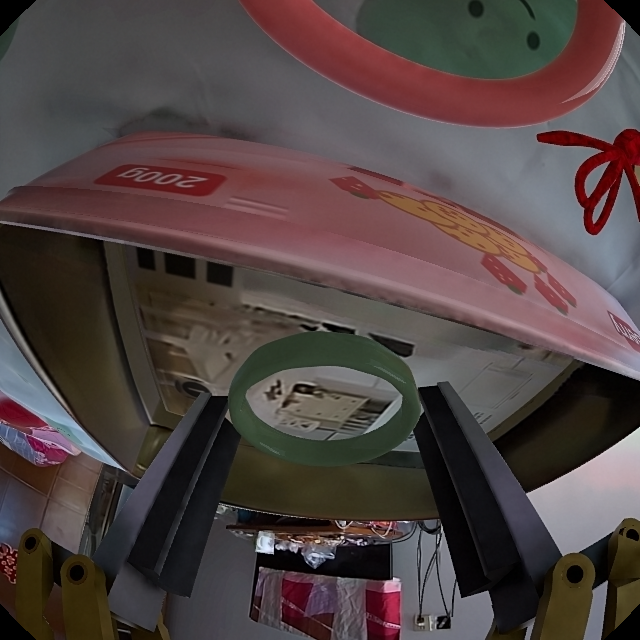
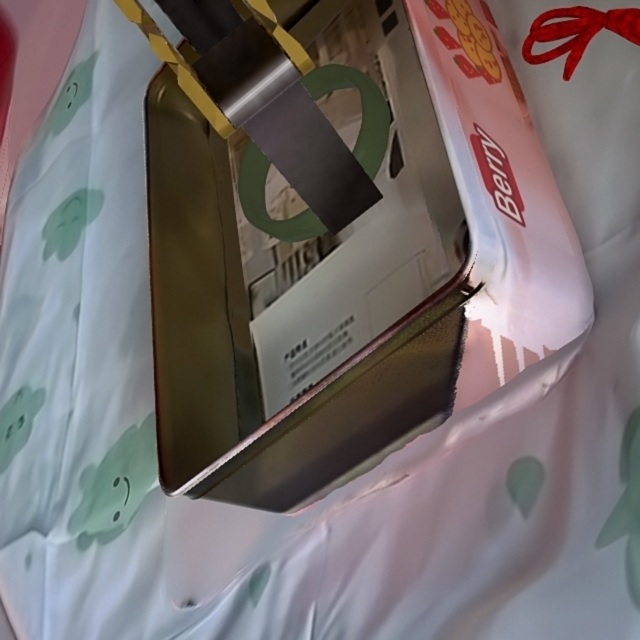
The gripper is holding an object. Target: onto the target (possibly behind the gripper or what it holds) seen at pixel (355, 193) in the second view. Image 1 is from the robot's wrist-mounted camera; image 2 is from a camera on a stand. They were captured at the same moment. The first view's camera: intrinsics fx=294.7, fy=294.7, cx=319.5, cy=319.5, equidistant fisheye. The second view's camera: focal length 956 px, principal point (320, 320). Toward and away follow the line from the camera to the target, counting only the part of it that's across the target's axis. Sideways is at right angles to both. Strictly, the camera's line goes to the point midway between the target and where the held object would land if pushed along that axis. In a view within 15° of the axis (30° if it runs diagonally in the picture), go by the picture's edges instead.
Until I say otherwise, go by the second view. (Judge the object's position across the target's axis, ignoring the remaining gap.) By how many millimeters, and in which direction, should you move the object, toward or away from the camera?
17.4 mm toward the camera
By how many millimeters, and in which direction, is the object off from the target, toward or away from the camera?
17.4 mm away from the camera
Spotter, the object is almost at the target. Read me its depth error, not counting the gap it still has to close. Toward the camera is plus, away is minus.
-17.4 mm
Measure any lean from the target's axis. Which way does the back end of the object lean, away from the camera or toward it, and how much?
Toward the camera, 4 degrees.
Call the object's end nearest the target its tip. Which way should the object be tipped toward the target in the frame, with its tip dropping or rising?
rising
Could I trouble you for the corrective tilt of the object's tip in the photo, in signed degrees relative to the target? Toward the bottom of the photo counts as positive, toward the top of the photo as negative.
-6°
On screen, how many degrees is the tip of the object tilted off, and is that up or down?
6°, down
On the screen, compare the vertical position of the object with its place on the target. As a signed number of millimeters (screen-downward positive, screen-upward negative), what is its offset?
-5.7 mm
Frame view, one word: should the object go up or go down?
down
